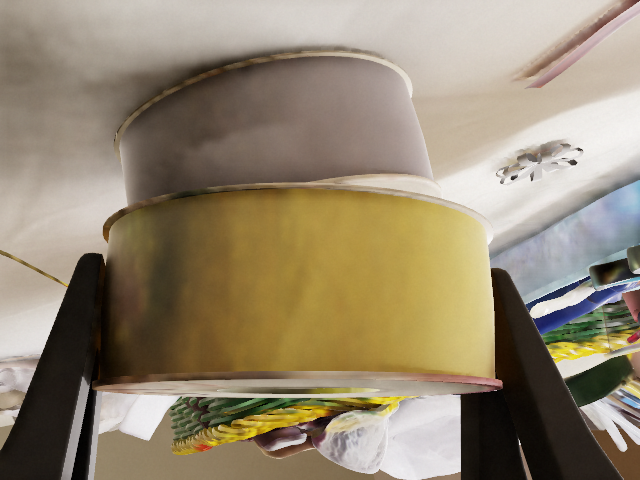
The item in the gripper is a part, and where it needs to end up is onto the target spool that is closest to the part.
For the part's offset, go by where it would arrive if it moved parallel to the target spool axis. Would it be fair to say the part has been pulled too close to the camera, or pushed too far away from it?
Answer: pulled
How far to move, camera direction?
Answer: 30.1 mm away from the camera.
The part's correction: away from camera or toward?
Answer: Away from the camera.
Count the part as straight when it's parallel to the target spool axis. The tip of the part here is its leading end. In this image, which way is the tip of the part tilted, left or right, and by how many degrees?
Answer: Right, 13 degrees
